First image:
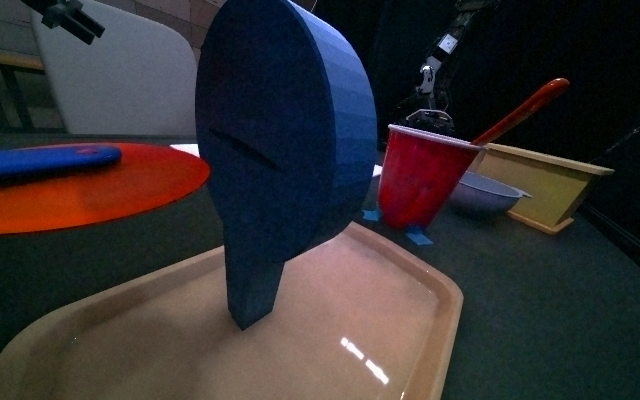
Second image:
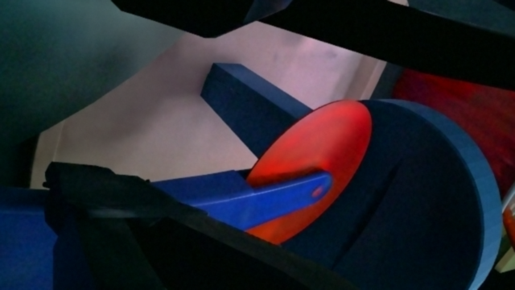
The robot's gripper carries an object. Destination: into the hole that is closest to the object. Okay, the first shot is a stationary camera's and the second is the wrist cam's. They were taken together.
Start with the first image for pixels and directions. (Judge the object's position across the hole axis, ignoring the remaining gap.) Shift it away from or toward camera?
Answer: Toward

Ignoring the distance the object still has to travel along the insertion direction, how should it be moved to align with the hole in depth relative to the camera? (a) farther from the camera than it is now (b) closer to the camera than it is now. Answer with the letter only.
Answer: b

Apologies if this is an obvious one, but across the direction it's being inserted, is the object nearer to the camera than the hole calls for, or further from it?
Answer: further

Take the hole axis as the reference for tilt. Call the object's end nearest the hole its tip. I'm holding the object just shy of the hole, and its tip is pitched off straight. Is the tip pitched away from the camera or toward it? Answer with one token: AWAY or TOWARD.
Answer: TOWARD

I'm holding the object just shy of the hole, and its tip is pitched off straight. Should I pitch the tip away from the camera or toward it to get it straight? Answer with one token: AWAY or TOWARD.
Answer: AWAY

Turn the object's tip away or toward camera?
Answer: away

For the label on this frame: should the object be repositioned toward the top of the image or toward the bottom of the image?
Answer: Top

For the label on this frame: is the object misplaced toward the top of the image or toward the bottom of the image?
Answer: Bottom

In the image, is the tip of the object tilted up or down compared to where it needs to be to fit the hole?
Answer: up

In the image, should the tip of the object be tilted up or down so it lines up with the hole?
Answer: down
